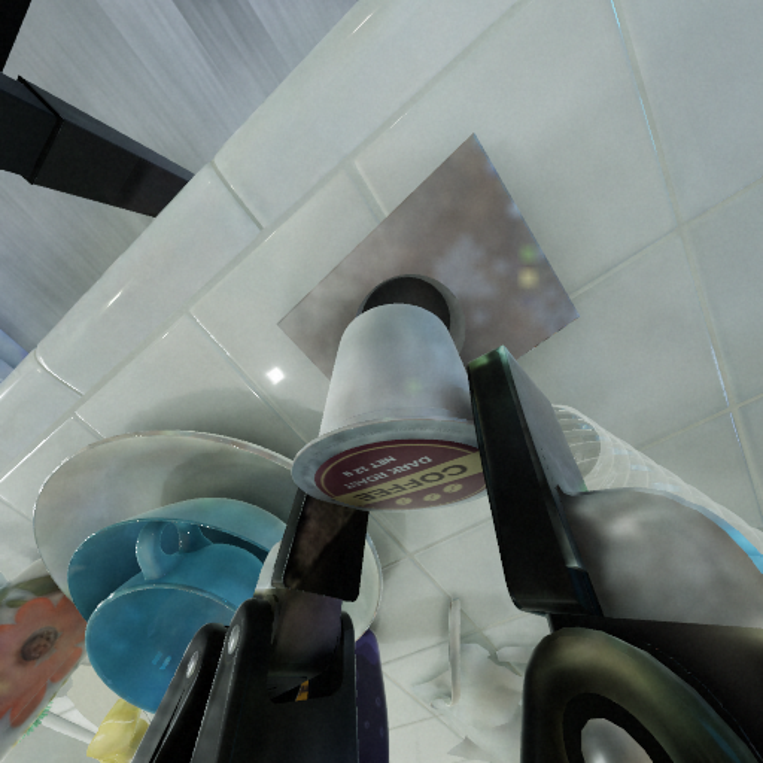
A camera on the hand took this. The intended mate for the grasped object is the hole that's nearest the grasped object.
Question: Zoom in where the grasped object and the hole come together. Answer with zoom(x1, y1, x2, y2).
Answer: zoom(260, 230, 560, 530)
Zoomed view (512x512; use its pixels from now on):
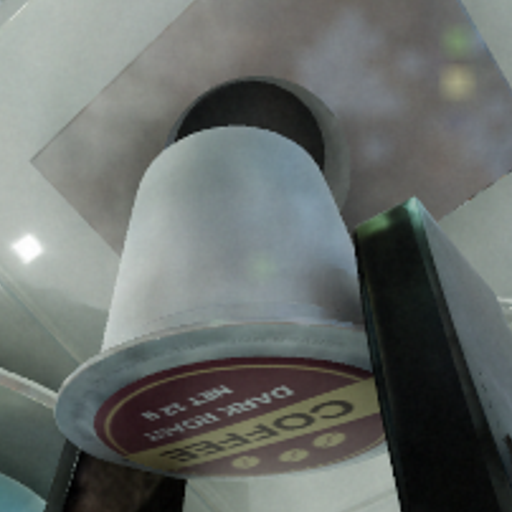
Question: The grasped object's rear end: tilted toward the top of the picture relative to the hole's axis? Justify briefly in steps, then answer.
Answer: Leading end at (230, 204)
30 mm back along its center line: (240, 330)
If it were straight, that would be at (234, 252)
The difference has a component of 87.3 px toward the bottom of the picture
At about 6.14 px/mm, that's 87.3 / 6.14 = 14.2 mm
Its rear end leans asin(14.2 / 30) = 28° that way, so its leading end points toward the top of the picture
Answer: no
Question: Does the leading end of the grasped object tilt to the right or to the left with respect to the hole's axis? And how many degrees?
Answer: left, 3 degrees
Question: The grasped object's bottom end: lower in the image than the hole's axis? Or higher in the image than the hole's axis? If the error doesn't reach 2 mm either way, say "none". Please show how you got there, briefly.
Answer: Leading end at (230, 204), hole at (254, 178)
Gap along the axis ≈ 8.7 mm
Pushed straight in, it lands at (229, 195)
Its miss has a component of 16.9 px toward the bottom of the picture
Scale that way ≈ 4.53 px/mm
Offset = 16.9 / 4.53 = 3.7 mm
Answer: lower
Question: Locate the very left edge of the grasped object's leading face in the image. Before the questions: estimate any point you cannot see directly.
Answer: (138, 206)
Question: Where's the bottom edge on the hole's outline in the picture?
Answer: (251, 266)
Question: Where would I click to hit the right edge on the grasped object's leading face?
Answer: (322, 201)
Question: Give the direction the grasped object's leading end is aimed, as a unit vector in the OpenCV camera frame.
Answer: [-0.02, -0.75, 0.66]
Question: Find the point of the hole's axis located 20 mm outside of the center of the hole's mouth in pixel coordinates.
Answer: (262, 198)
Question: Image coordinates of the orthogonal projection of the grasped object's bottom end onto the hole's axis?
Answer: (257, 185)
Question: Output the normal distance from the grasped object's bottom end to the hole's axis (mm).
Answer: 6.5 mm
